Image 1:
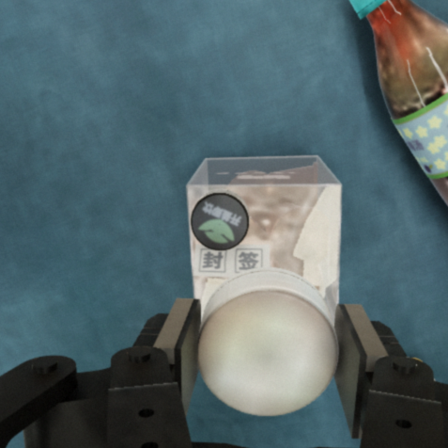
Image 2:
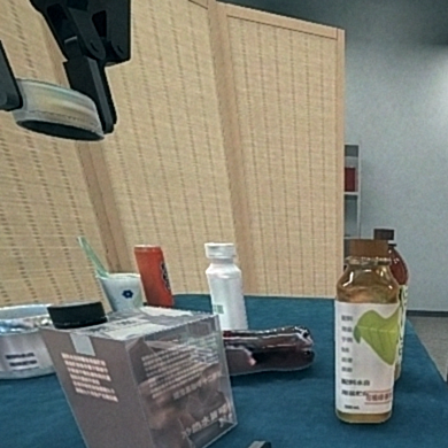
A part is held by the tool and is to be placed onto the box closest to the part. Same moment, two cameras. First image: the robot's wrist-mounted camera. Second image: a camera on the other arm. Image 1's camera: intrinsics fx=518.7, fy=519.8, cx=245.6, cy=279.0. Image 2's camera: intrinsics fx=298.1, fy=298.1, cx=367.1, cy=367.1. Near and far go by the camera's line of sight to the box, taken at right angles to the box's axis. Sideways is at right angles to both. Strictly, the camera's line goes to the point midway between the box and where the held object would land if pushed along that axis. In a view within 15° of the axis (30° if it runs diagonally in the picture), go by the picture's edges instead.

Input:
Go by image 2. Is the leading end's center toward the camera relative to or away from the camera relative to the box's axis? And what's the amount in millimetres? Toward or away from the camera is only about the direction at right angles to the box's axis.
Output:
Away, 12.6 mm

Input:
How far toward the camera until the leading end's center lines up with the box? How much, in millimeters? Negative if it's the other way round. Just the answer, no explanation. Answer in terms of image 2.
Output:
12.6
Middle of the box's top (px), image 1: (265, 259)
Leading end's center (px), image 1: (266, 328)
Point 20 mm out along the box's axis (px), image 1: (266, 272)
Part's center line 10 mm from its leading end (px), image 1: (266, 342)
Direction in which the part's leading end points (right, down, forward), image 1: [0.02, -0.33, 0.94]
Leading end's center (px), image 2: (63, 131)
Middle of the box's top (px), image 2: (137, 319)
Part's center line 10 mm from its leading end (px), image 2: (56, 111)
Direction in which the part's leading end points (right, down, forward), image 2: [-0.01, 0.92, 0.39]
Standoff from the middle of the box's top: 119.6 mm
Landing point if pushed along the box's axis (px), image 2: (118, 317)
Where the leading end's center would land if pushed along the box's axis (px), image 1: (261, 230)

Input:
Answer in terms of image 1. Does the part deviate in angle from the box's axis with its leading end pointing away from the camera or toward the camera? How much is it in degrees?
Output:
Away, 1 deg

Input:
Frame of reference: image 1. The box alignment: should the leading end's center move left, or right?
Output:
Right
